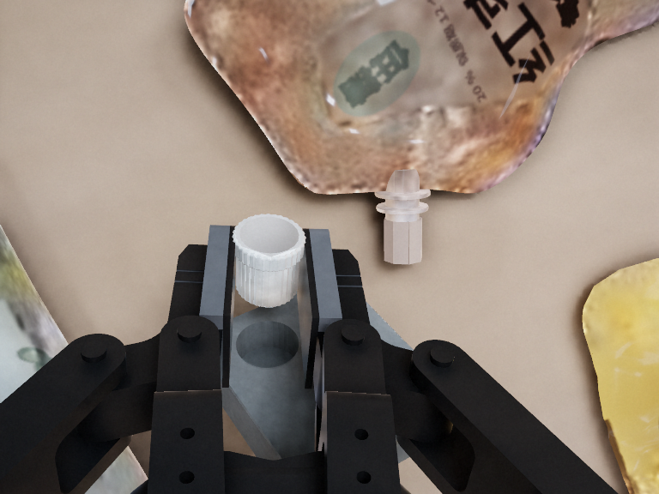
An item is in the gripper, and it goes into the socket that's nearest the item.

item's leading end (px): (266, 288)
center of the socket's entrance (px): (267, 343)
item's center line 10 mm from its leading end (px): (268, 259)
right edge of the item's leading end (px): (297, 289)
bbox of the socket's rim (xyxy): [236, 321, 298, 367]
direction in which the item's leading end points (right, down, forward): [-0.10, 0.78, 0.62]
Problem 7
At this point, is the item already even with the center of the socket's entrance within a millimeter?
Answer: no
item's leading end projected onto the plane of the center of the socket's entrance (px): (268, 339)
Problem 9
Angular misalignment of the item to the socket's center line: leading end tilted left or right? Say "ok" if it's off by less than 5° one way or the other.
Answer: ok
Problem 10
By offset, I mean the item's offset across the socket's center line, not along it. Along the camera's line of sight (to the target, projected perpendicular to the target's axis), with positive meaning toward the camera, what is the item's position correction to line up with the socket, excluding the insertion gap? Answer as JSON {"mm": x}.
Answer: {"mm": 1.7}
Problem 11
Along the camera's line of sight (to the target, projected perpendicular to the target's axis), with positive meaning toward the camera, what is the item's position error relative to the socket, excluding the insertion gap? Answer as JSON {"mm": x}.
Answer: {"mm": -1.7}
